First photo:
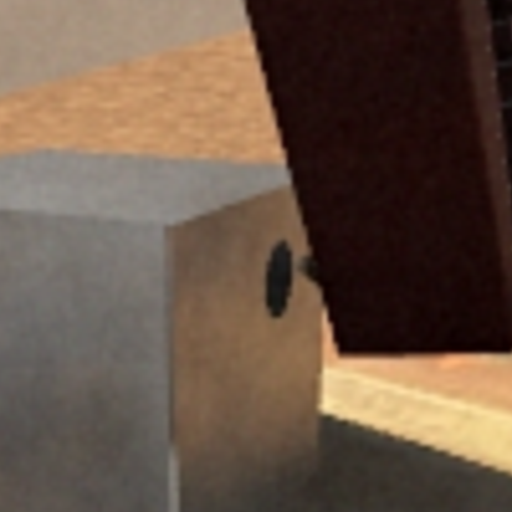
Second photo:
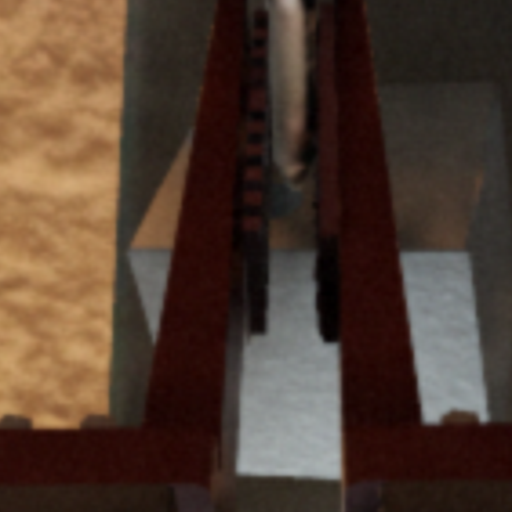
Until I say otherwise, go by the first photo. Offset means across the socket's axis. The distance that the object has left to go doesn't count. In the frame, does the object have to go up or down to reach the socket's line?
It has to go down in the frame.
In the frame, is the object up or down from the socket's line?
It's up from the line in the frame.
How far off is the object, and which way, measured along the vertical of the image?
2.2 mm toward the top
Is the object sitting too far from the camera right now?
No
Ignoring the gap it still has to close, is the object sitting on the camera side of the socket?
Yes
